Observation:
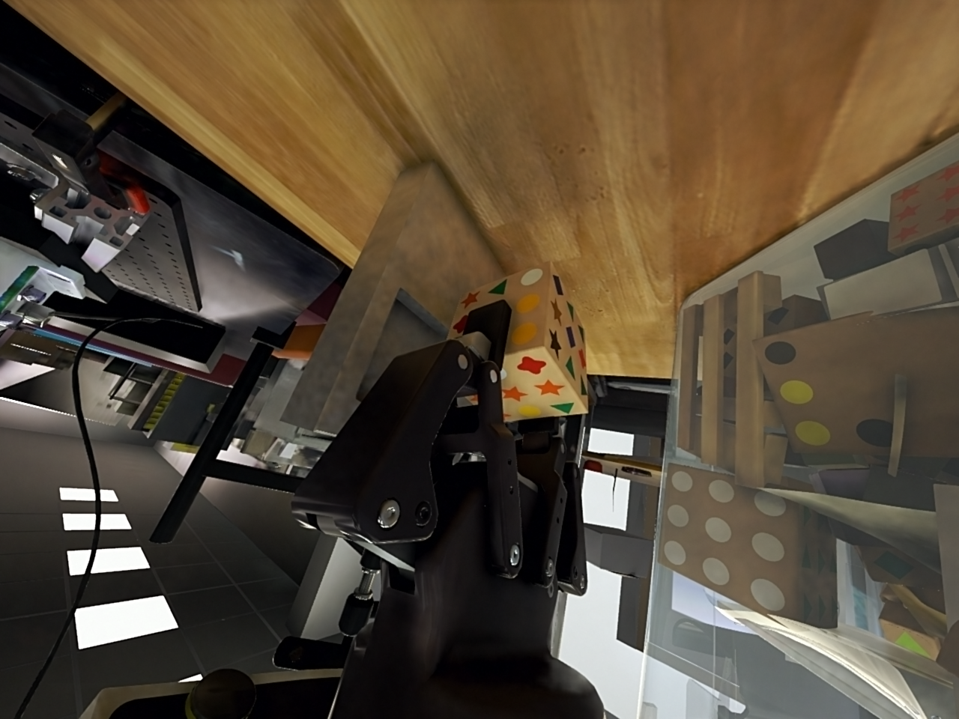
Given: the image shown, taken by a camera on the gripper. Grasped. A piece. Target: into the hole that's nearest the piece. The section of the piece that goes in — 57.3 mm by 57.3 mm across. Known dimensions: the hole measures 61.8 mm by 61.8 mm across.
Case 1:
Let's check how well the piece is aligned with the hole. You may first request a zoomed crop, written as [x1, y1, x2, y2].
[300, 160, 660, 520]
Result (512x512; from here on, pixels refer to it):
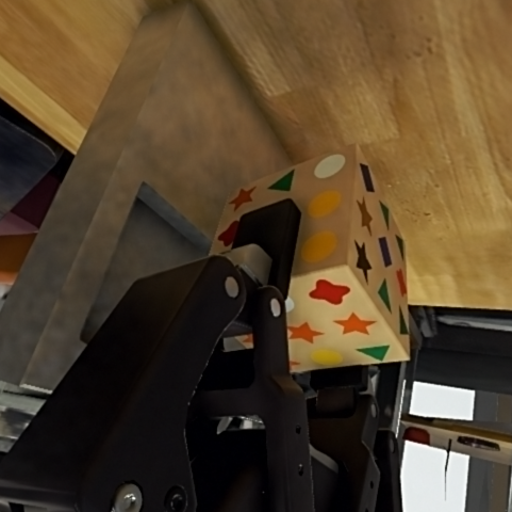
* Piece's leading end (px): (250, 283)
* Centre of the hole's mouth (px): (168, 290)
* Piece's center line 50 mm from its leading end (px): (364, 256)
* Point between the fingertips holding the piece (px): (312, 259)
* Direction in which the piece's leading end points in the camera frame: [-0.83, 0.19, 0.53]
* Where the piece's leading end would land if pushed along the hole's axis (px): (208, 281)
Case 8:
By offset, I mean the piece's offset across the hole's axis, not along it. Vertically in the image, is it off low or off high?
High
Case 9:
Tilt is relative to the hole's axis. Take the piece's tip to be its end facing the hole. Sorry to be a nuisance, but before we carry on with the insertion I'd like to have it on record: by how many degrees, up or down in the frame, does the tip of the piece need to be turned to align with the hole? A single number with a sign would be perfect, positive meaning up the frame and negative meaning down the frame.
+14°
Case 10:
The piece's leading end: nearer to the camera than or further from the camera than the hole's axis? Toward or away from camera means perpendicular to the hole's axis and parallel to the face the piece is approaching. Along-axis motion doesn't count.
Further
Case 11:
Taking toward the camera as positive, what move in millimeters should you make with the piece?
25.7 mm
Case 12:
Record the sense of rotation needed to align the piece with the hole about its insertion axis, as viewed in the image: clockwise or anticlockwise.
anticlockwise
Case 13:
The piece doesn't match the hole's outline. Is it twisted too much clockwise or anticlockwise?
clockwise
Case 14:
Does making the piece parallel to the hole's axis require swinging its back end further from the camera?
Yes
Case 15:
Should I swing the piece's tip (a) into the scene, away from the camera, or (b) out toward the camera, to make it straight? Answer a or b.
b
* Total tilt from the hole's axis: 14 deg
